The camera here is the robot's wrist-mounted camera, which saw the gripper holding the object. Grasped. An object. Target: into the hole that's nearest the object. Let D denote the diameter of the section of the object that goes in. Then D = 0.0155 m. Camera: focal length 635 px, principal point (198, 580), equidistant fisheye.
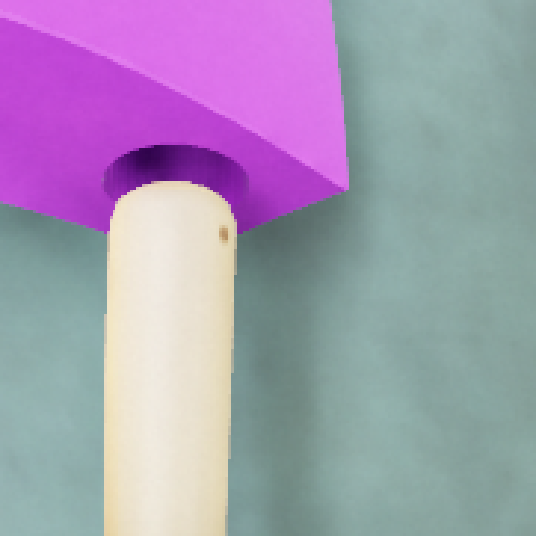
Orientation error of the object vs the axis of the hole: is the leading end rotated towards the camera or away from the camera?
towards
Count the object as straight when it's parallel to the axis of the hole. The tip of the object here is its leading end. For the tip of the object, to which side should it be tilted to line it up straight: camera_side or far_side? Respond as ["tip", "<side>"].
["tip", "far_side"]
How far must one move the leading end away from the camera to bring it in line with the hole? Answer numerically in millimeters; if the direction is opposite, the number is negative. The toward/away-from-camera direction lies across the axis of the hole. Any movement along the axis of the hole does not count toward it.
9
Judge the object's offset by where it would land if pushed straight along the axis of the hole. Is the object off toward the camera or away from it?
toward
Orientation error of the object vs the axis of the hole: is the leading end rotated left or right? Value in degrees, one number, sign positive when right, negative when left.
0
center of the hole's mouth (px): (175, 184)
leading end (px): (174, 187)
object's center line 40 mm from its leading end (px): (164, 499)
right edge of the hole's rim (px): (249, 188)
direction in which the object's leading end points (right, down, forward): [0.03, -0.96, -0.27]
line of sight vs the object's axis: 70°
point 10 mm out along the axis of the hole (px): (173, 244)
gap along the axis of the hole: 6 mm
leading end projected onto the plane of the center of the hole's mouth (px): (175, 150)
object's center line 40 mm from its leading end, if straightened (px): (165, 502)
